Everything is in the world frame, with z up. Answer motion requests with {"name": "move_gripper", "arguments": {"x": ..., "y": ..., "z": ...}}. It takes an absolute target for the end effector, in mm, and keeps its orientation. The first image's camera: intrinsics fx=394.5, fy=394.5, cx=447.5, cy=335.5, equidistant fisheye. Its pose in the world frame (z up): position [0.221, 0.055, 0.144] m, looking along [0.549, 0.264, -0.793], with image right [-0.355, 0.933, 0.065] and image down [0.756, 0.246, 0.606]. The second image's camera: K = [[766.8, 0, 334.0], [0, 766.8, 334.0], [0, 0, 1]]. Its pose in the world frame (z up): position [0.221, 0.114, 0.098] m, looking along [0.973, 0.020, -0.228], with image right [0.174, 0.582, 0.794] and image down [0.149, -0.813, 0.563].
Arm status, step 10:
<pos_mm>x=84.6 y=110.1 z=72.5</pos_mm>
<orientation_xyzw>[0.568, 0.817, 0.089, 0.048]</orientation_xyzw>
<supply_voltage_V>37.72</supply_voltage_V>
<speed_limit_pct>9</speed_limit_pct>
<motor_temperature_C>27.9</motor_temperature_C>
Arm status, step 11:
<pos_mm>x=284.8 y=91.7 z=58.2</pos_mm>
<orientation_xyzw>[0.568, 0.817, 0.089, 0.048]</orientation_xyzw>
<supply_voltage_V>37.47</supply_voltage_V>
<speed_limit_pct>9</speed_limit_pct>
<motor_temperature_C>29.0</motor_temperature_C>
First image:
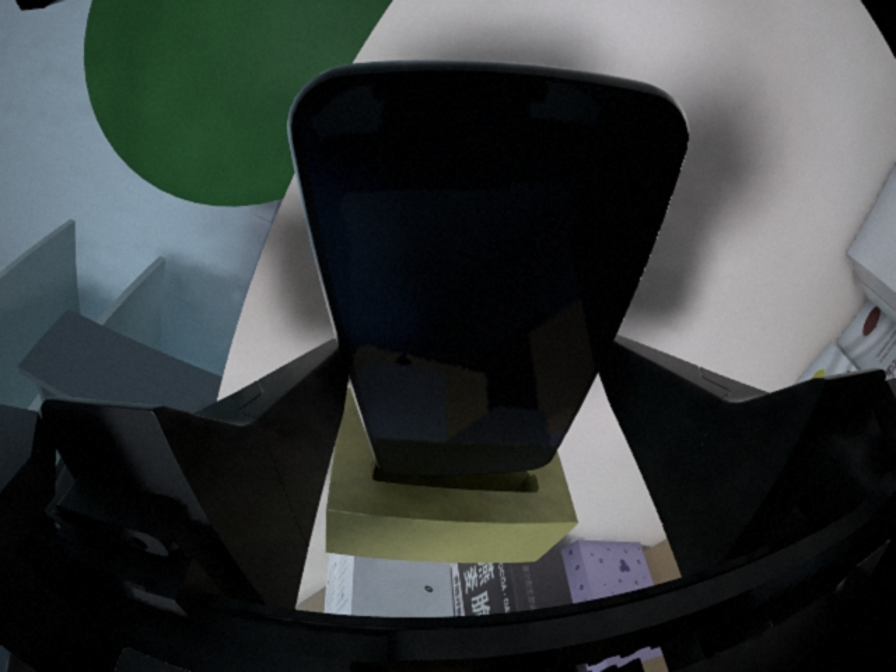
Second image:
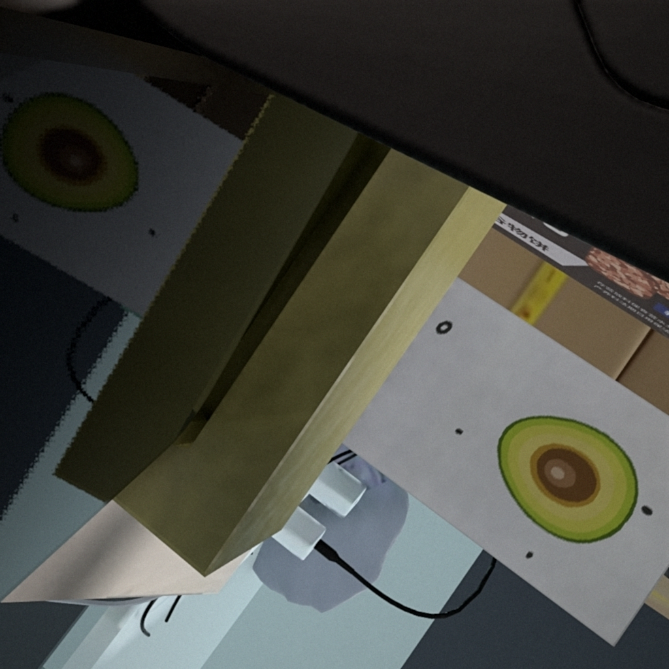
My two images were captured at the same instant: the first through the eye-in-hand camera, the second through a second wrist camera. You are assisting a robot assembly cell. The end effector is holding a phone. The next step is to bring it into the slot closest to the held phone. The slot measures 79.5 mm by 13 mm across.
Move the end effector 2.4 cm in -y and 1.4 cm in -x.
{"name": "move_gripper", "arguments": {"x": 270.8, "y": 67.7, "z": 58.2}}
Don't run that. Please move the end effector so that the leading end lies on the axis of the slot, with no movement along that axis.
{"name": "move_gripper", "arguments": {"x": 284.8, "y": 91.8, "z": 56.4}}
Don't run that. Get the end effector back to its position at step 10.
{"name": "move_gripper", "arguments": {"x": 84.6, "y": 110.1, "z": 72.5}}
